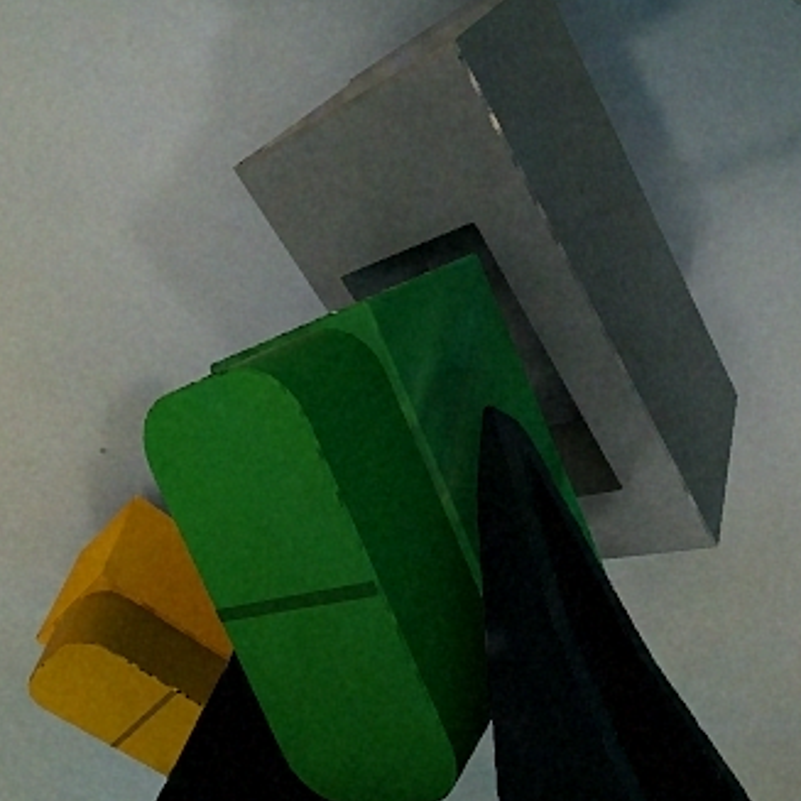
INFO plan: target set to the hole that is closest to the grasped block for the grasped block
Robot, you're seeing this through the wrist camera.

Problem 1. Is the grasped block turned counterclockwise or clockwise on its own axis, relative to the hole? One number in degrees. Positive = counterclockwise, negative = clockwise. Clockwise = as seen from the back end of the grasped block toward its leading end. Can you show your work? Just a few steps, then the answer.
Across its leading end, its midline runs from (404, 281) to (531, 587)
Matched to the hole, that would run from (406, 281) to (530, 587)
So it's rolled about 1° counterclockwise
Final answer: 1
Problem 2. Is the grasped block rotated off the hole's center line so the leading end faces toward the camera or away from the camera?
away
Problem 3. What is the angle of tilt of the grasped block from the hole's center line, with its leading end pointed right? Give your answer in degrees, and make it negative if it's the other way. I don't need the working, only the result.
11
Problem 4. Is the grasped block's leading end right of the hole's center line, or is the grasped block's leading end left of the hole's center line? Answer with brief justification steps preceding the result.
Leading end at (469, 437), hole at (483, 384)
Gap along the axis ≈ 14.9 mm
Pushed straight in, it lands at (493, 390)
Its miss has a component of 11.7 px right
Scale that way ≈ 5.07 px/mm
Offset = 11.7 / 5.07 = 2.3 mm
Final answer: right
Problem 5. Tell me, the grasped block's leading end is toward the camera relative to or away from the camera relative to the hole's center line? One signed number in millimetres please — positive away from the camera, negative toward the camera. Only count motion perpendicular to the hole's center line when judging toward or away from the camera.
0.1
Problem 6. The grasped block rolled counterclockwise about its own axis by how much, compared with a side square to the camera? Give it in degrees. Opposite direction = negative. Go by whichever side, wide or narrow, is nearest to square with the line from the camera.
-24
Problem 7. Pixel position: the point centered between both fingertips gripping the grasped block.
(422, 440)
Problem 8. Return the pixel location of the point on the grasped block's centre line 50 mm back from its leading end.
(322, 574)
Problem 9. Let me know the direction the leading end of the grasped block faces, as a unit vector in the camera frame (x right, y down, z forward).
[0.44, -0.28, 0.85]
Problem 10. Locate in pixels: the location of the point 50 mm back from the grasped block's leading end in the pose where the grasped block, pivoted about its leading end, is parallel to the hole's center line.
(354, 665)
